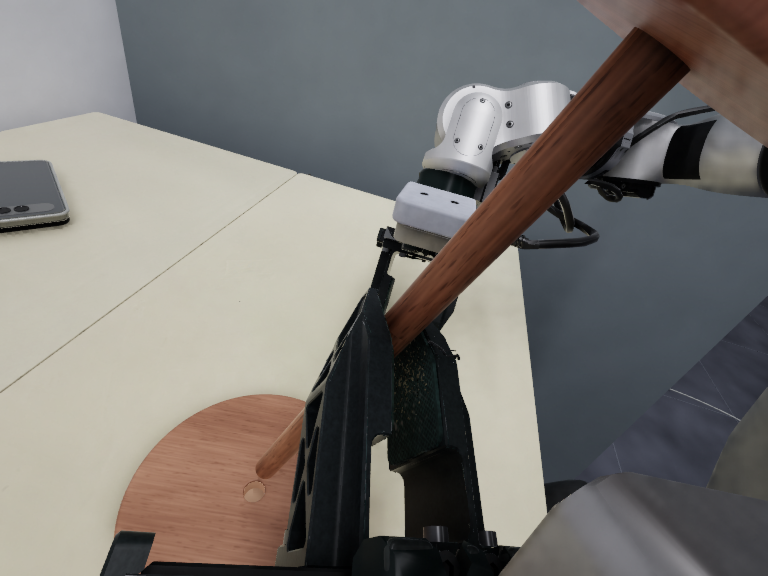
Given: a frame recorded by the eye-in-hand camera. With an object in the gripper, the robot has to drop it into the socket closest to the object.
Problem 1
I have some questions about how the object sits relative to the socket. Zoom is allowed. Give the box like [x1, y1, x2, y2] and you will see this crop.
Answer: [210, 430, 340, 560]
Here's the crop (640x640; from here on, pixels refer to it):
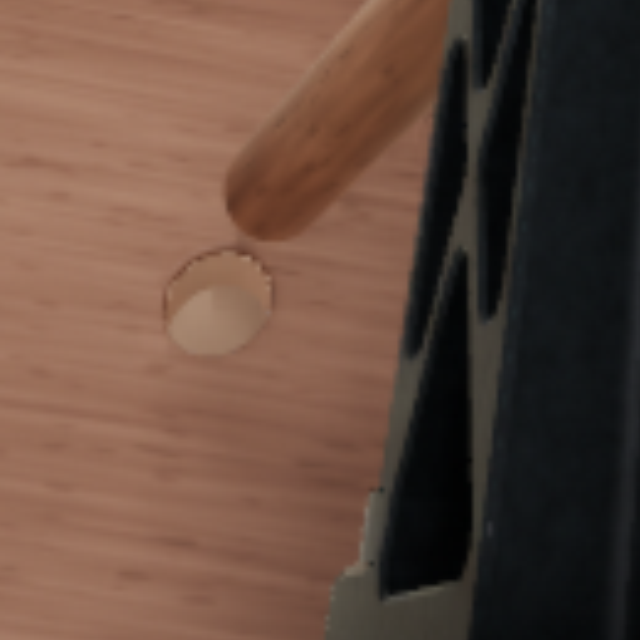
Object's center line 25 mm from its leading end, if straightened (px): (279, 72)
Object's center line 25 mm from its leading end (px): (341, 118)
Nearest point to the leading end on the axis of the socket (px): (218, 168)
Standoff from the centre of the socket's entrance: 33 mm
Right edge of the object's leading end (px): (326, 185)
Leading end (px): (274, 188)
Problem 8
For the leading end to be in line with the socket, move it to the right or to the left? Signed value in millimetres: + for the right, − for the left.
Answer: -6
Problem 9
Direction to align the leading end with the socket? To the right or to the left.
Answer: Left
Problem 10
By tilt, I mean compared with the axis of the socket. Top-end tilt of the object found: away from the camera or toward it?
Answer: The top end is tilted 12° toward the camera.
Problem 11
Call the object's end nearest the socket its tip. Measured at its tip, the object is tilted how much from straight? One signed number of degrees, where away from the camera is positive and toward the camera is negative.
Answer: +12°
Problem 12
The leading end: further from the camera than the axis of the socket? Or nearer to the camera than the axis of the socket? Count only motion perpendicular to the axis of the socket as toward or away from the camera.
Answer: Nearer
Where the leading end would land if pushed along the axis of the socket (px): (269, 318)
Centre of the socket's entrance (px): (218, 300)
